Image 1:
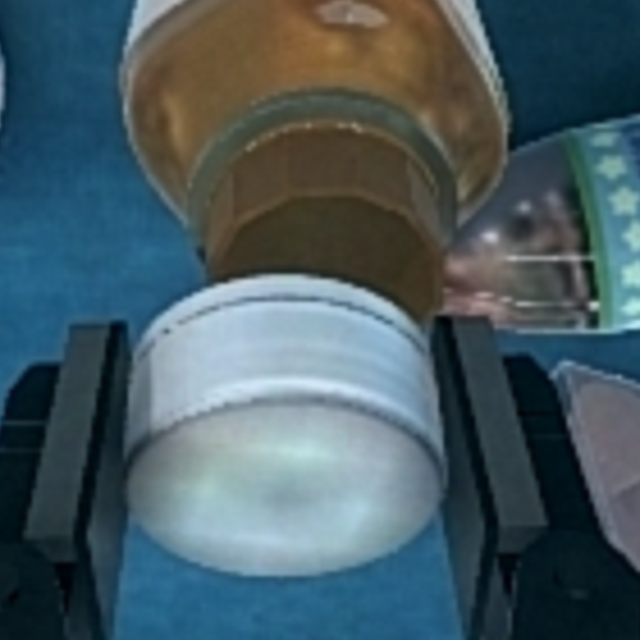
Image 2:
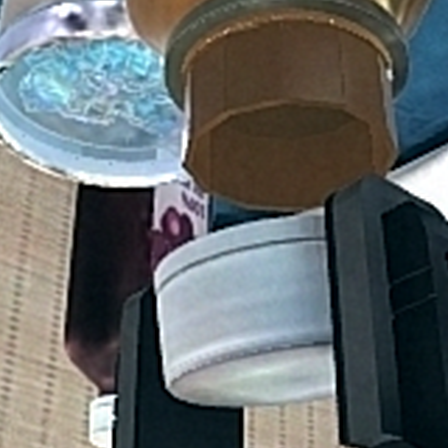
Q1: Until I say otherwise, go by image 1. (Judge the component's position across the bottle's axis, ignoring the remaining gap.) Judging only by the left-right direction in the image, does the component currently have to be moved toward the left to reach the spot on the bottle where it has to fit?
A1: No
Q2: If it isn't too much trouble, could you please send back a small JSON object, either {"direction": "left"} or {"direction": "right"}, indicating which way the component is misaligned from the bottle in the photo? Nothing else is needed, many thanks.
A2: {"direction": "left"}
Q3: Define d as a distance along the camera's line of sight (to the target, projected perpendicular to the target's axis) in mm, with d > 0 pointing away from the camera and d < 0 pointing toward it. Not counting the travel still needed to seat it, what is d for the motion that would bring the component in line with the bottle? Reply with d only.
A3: -4
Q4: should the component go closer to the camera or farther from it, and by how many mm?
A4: closer to the camera, 4 mm
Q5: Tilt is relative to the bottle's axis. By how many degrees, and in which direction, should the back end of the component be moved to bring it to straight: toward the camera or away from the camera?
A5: 7.5°, toward the camera
